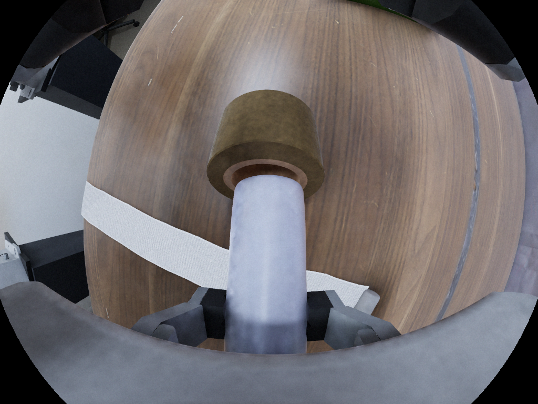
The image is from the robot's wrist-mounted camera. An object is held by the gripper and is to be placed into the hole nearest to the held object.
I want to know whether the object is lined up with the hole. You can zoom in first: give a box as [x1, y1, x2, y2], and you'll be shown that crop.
[140, 70, 470, 400]
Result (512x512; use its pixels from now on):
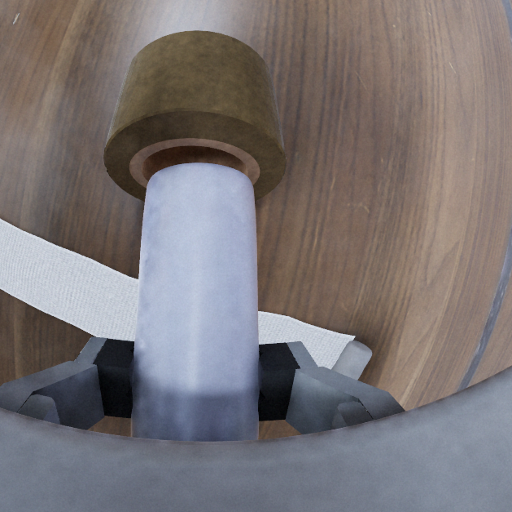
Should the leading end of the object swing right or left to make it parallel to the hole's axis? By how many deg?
1° right
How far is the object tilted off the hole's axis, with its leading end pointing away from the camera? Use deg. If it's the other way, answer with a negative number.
-1
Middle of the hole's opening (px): [194, 173]
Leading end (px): [200, 186]
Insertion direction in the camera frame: [0.03, -0.90, 0.44]
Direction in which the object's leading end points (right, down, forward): [0.02, -0.90, 0.43]
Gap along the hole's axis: 4.3 mm
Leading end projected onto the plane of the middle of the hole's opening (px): [200, 174]
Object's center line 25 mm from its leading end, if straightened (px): [197, 259]
